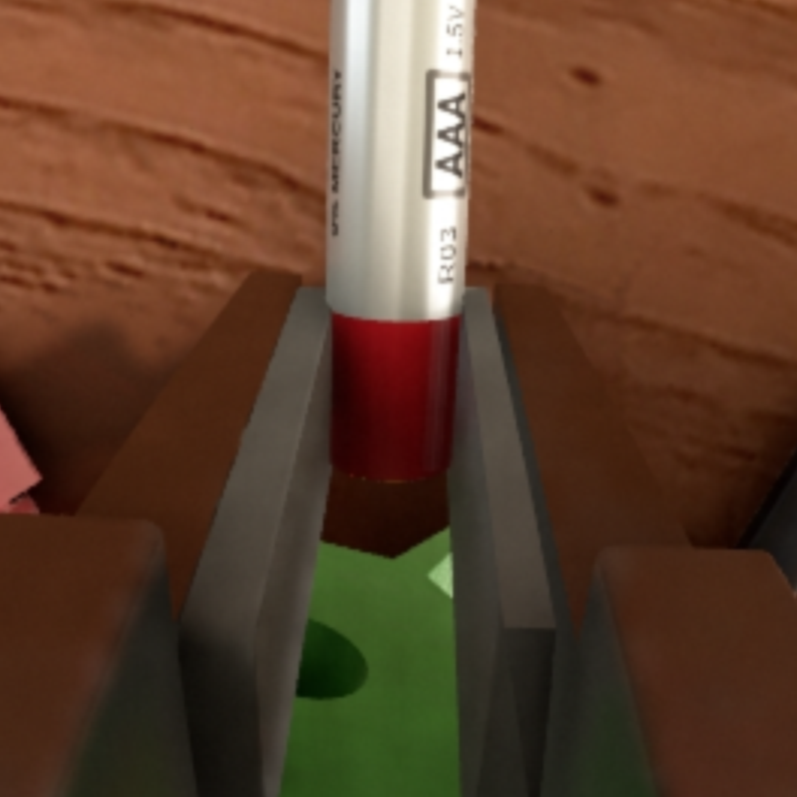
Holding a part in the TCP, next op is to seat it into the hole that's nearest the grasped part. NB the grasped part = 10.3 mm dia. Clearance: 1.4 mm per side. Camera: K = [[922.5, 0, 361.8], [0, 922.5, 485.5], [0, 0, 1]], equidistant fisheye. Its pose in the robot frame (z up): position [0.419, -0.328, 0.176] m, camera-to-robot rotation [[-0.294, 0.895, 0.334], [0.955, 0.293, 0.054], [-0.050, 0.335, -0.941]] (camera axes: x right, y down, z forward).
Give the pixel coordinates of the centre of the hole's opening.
(293, 652)
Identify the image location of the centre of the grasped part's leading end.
(389, 471)
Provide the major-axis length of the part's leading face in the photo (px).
128
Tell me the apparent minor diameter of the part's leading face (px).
49
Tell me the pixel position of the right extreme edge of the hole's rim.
(367, 676)
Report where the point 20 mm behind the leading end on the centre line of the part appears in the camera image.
(396, 218)
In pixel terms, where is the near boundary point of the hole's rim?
(279, 692)
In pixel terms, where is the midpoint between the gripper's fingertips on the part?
(393, 371)
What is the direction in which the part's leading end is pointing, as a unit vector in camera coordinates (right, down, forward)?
[-0.02, 0.92, 0.40]
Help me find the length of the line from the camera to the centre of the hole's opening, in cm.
7.8 cm
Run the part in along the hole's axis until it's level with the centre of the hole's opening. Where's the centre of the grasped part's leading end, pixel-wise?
(329, 647)
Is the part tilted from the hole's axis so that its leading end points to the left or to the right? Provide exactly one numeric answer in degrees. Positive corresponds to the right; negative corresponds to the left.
15
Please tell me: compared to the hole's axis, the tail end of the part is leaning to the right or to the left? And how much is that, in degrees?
15° left
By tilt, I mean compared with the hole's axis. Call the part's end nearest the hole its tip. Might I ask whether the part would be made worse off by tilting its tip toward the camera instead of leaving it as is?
No
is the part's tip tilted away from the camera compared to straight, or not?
yes
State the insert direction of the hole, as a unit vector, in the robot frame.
[1.00, 0.00, 0.00]
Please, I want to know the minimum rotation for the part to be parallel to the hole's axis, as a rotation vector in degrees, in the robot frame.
[0, -4, -16]
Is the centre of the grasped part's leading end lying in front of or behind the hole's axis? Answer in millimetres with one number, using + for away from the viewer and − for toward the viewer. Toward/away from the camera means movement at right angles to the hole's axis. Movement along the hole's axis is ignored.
2.6
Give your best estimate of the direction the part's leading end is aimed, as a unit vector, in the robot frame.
[0.96, 0.27, -0.06]
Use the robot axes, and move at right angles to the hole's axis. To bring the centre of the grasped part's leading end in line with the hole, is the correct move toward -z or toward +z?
+z
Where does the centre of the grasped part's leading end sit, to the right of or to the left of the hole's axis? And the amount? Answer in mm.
2.8 mm right
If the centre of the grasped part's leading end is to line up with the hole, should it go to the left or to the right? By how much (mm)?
2.8 mm left
